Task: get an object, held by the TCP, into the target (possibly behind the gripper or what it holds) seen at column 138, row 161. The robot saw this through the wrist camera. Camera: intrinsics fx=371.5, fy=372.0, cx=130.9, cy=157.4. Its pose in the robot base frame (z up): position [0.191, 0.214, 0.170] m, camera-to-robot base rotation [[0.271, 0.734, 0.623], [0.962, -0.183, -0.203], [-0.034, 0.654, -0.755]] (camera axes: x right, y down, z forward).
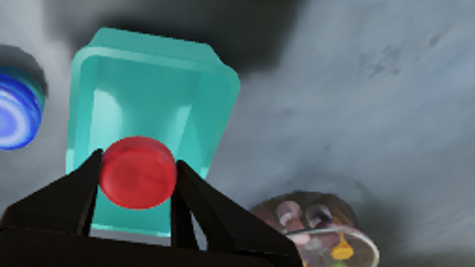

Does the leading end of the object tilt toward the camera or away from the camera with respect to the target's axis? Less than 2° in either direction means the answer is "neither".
Away
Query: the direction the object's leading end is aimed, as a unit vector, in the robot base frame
[0.11, -0.04, -0.99]
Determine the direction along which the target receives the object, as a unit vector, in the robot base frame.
[0.00, 0.00, -1.00]
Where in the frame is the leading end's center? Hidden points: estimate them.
(137, 168)
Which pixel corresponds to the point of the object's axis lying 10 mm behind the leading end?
(137, 181)
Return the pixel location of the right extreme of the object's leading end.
(176, 169)
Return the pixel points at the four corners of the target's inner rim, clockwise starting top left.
(81, 52), (236, 77), (176, 234), (69, 220)
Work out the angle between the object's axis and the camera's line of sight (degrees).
36°
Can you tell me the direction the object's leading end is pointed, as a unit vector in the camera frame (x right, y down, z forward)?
[0.02, -0.57, 0.82]
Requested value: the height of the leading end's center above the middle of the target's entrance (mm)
5.5 mm
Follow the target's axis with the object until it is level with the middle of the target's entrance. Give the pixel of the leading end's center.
(137, 160)
